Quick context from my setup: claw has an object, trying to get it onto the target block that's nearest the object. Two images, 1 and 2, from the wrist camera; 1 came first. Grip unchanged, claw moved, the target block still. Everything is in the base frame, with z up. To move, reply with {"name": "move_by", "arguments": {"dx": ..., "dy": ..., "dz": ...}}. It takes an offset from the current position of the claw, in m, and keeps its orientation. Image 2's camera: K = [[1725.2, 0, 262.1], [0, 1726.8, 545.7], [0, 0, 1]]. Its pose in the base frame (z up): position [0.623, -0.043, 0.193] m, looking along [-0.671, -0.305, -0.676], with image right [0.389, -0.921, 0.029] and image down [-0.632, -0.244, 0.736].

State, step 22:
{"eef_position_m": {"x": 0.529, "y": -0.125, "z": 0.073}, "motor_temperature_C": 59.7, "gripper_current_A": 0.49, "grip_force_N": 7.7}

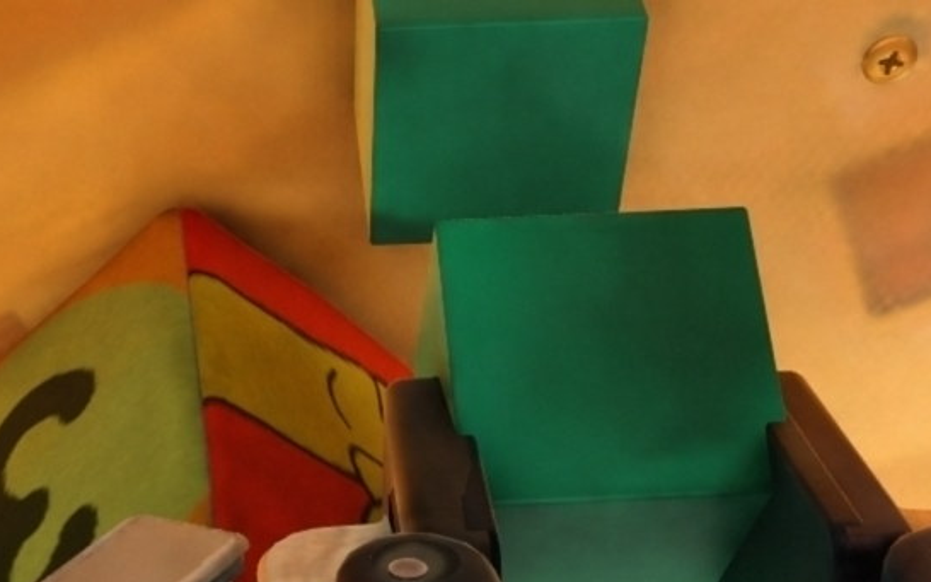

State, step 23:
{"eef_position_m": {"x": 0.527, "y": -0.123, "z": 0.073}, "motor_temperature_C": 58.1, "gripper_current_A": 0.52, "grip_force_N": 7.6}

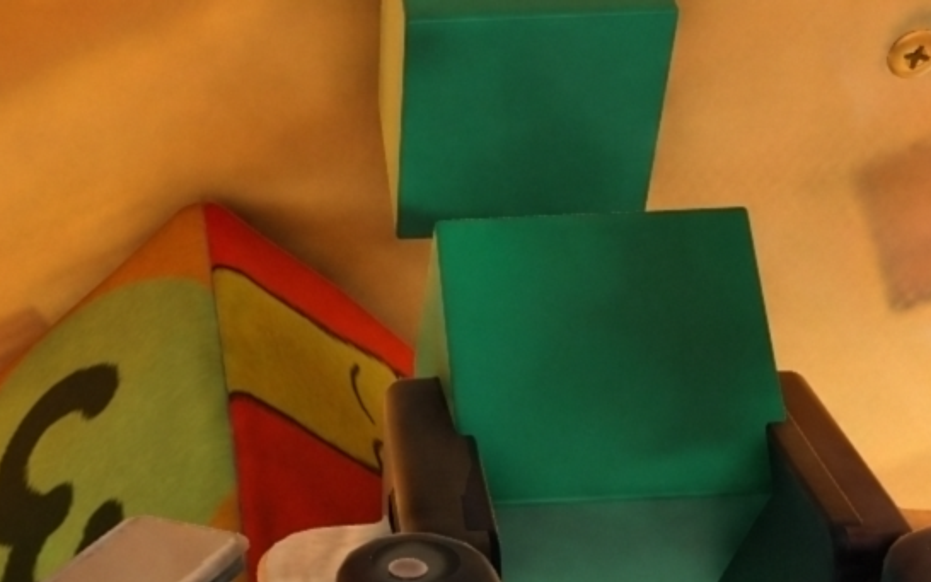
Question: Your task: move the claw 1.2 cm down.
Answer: {"name": "move_by", "arguments": {"dx": 0.000, "dy": 0.000, "dz": -0.012}}
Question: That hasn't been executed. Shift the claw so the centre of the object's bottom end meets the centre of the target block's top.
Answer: {"name": "move_by", "arguments": {"dx": 0.000, "dy": 0.000, "dz": -0.028}}
